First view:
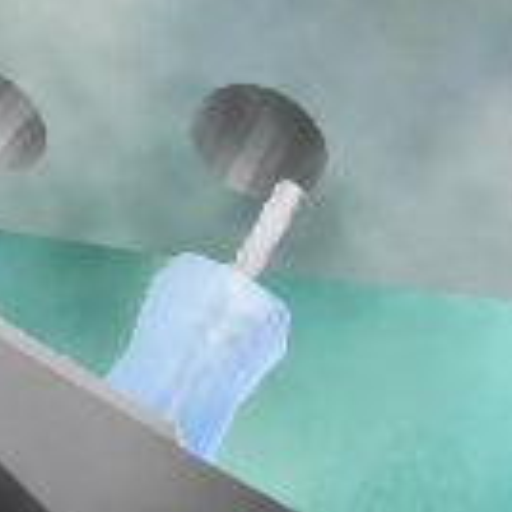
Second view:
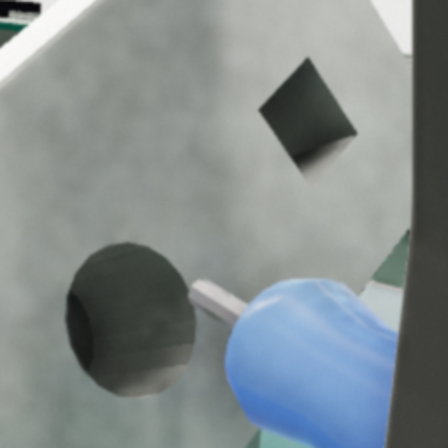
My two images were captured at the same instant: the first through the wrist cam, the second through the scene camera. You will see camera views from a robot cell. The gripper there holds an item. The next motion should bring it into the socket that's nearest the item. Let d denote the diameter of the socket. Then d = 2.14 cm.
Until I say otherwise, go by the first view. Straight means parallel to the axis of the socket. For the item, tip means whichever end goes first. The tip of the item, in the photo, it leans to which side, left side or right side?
right
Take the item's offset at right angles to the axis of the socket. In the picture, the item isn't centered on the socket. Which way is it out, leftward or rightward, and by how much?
Rightward, 7 mm
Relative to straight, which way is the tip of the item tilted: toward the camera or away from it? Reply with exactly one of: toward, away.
toward
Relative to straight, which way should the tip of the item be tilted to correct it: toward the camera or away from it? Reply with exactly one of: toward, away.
away
